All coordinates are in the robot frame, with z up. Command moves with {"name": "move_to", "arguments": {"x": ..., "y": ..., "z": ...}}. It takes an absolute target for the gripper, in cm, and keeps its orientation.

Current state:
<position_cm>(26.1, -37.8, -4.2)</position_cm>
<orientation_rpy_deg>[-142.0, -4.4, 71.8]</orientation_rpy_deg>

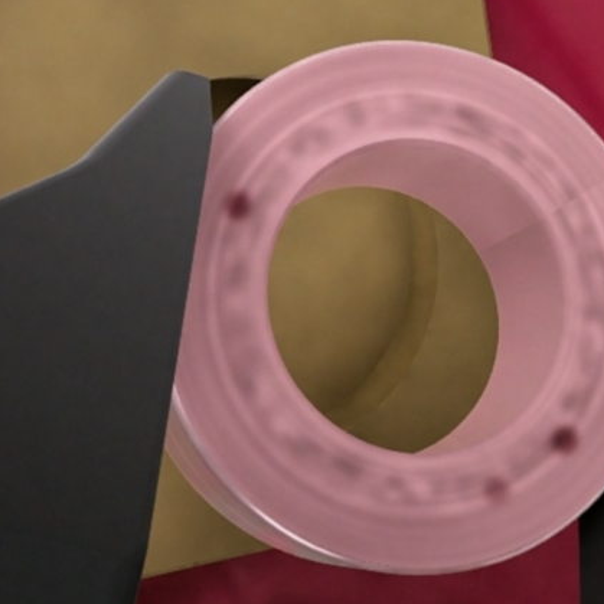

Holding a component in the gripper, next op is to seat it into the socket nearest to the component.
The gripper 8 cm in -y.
{"name": "move_to", "arguments": {"x": 26.1, "y": -45.8, "z": -4.2}}
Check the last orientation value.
[-142.0, -4.4, 71.8]
